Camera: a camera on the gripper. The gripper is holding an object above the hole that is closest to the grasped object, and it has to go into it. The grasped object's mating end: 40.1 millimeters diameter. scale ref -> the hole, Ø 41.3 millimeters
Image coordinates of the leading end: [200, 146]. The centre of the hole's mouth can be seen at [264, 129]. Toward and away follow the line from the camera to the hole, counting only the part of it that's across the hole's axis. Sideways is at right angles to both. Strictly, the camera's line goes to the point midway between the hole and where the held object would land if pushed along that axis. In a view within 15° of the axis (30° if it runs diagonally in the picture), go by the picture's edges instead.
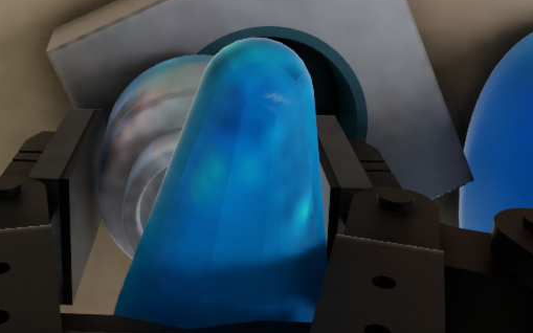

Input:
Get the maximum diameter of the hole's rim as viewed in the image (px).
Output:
190
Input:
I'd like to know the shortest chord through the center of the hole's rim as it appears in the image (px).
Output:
177
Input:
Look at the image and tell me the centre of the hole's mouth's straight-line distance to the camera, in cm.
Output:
16.7 cm
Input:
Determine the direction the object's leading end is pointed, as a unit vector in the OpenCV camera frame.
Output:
[0.04, -0.24, 0.97]
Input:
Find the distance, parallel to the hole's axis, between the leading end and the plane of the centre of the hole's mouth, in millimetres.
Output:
5.0 mm
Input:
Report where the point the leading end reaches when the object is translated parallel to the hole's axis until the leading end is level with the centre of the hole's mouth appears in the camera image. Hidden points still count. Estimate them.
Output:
[197, 138]
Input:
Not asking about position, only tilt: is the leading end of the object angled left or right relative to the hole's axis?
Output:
Right
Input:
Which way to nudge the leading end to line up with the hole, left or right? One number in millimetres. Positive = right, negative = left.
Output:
14.0
